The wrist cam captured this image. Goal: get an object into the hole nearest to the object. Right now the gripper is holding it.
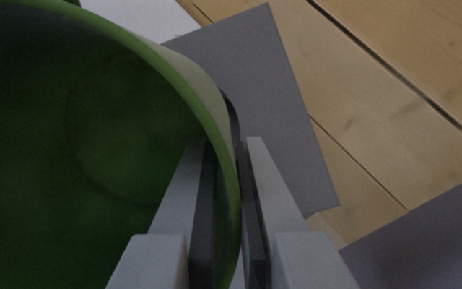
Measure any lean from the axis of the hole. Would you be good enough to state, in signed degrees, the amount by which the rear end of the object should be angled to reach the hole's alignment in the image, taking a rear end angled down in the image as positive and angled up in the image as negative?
-15°
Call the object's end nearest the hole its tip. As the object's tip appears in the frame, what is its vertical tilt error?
Tip tilted up
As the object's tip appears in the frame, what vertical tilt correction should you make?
Tip tilted down
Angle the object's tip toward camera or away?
toward
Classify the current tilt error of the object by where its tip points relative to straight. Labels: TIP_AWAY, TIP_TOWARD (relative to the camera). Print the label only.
TIP_AWAY
